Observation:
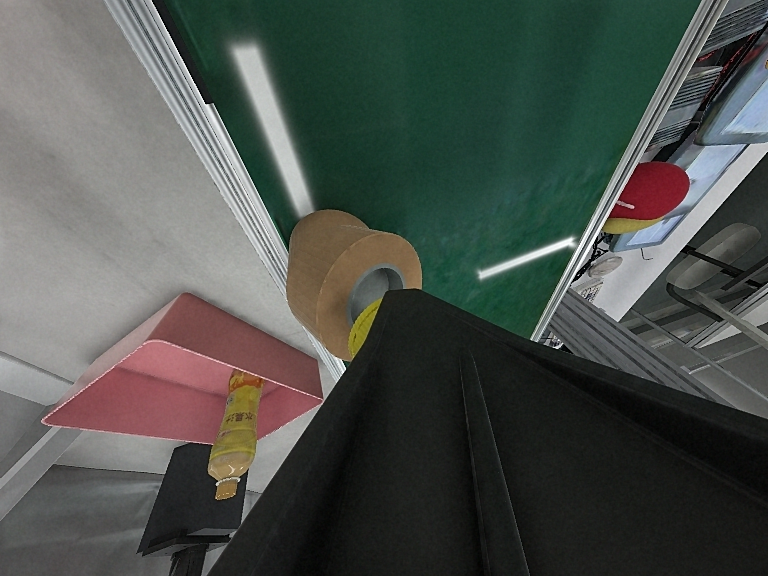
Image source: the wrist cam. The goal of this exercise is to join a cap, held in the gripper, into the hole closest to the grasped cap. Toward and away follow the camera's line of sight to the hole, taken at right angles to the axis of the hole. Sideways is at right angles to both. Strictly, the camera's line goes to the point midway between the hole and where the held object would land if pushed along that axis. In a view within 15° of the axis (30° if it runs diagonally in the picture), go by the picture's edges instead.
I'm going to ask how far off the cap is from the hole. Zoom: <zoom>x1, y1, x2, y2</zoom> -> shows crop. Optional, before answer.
<zoom>220, 200, 460, 440</zoom>
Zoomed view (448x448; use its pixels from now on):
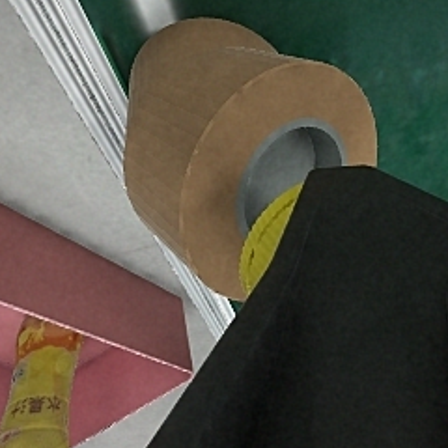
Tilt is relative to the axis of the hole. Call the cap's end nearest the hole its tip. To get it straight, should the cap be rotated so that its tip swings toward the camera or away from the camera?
Toward the camera
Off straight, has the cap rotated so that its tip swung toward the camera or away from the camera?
Away from the camera
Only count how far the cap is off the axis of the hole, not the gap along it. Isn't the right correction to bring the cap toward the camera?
No
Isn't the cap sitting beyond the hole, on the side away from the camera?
No
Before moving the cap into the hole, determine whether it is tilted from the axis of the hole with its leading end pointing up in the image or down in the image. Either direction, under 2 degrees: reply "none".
Up
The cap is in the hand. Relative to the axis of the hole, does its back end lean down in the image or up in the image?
Down
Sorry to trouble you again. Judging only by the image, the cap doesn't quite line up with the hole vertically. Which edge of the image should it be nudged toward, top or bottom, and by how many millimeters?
Top, 10.4 mm
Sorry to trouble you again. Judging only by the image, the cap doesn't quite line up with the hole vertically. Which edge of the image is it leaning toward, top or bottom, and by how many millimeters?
Bottom, 10.4 mm
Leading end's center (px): (307, 245)
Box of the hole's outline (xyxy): [243, 126, 342, 247]
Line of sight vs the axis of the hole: 47 degrees
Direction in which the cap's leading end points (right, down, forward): [-0.56, -0.37, 0.74]
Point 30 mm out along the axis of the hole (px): (387, 235)
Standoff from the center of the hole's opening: 20.8 mm
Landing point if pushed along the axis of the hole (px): (250, 209)
